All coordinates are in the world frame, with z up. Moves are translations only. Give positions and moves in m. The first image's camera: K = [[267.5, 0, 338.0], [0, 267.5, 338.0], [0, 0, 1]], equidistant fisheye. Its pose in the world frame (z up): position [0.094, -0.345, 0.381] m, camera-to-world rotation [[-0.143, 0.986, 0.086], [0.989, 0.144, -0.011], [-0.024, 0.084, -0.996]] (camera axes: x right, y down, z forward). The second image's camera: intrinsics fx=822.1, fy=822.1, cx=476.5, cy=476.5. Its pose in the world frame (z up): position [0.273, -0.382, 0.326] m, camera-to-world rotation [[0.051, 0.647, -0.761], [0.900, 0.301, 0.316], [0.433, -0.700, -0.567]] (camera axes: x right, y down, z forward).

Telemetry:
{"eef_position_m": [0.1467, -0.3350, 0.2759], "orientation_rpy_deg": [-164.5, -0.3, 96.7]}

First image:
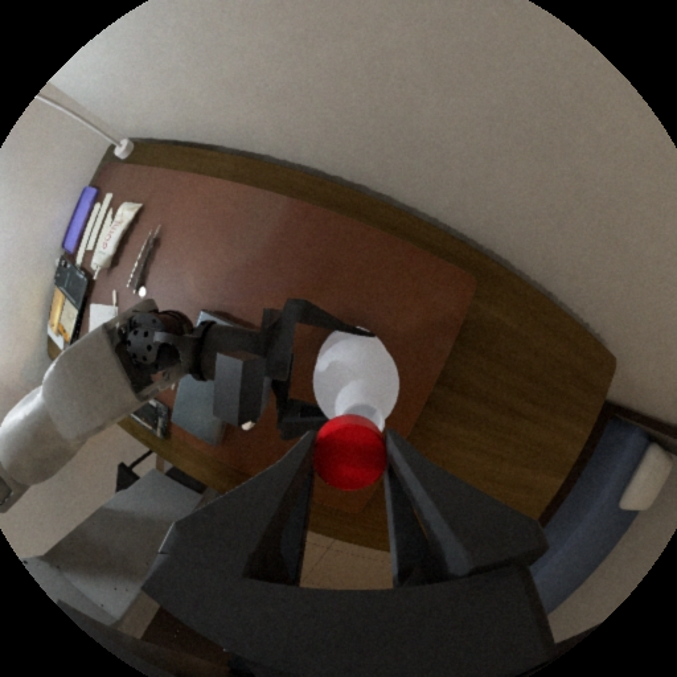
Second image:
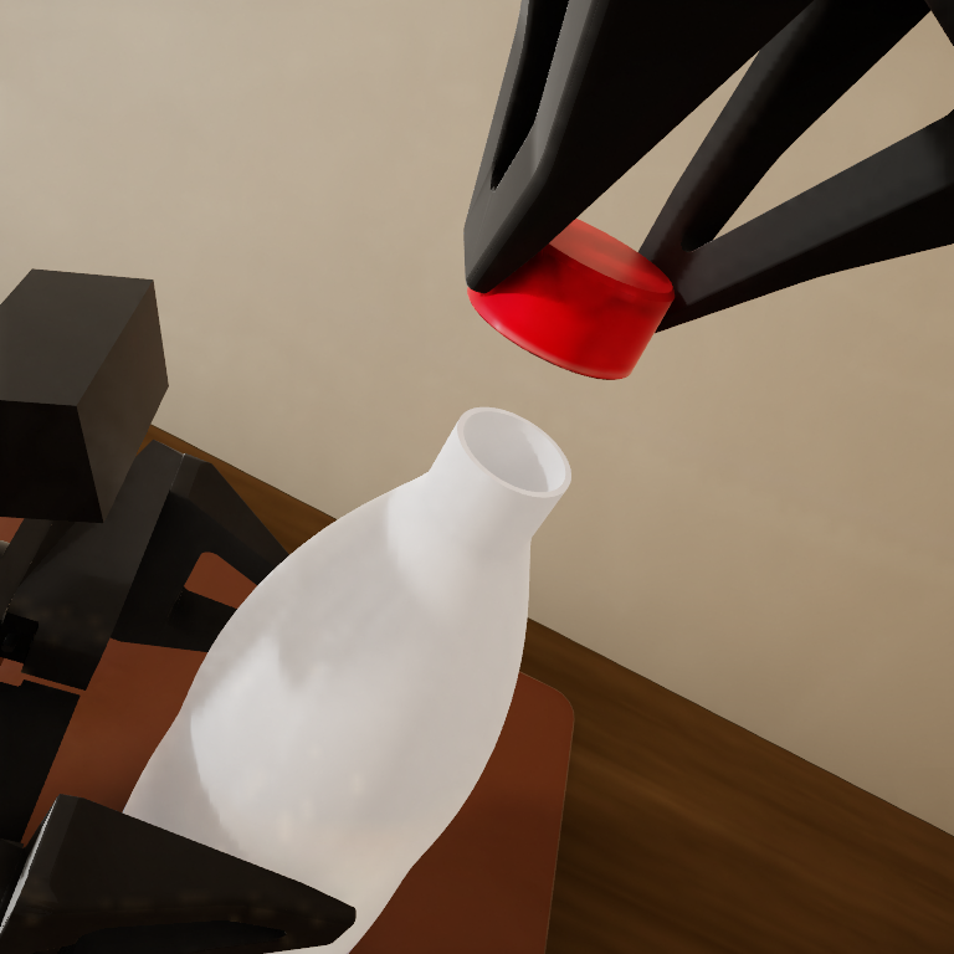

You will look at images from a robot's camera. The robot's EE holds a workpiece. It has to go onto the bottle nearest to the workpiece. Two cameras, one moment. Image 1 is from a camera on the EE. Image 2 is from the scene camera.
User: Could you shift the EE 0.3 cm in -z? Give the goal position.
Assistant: [0.1467, -0.3350, 0.2729]
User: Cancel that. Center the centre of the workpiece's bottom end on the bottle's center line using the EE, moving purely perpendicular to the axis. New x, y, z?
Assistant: [0.1453, -0.3277, 0.2759]
